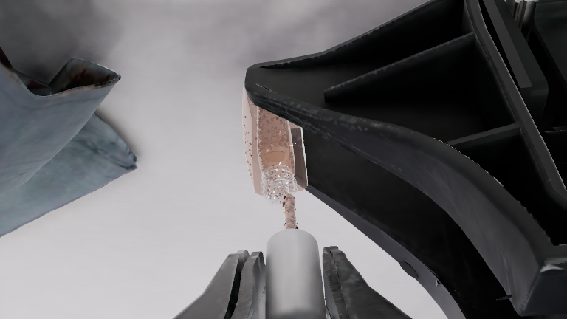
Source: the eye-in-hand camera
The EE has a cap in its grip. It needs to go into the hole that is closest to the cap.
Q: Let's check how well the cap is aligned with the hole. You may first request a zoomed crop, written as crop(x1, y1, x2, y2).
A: crop(230, 160, 350, 280)
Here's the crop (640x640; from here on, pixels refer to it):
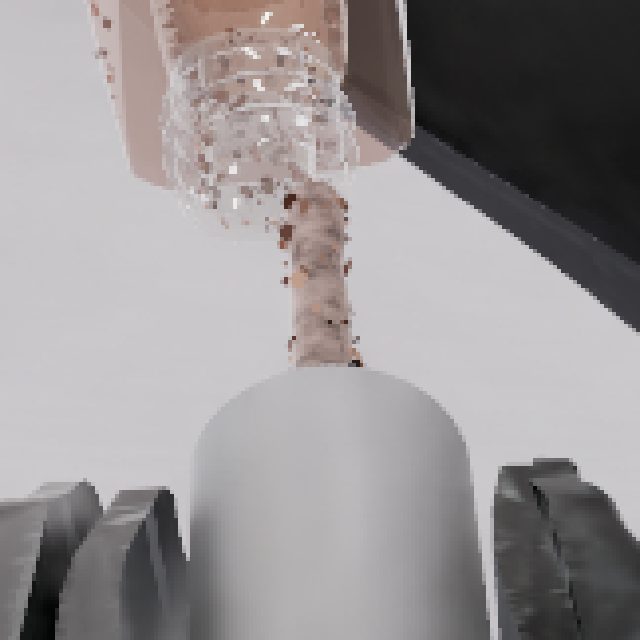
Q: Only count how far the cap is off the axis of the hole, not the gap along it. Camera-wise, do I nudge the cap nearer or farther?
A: farther
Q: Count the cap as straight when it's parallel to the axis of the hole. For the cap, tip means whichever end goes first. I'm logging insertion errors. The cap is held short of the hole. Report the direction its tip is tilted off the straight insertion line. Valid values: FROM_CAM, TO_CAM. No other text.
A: FROM_CAM
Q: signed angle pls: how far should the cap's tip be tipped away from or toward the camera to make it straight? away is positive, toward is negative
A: -15.3°
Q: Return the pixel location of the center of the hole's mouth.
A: [262, 194]
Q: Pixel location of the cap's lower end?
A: [312, 201]
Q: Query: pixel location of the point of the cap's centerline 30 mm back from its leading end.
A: [332, 544]
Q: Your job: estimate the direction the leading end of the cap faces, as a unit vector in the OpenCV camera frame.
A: [-0.03, -0.52, 0.85]
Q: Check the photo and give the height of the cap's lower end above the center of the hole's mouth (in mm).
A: 2.9 mm
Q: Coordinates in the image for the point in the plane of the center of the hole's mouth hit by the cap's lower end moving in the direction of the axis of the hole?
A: [309, 164]
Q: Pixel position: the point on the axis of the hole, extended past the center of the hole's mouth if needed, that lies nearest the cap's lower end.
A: [264, 231]
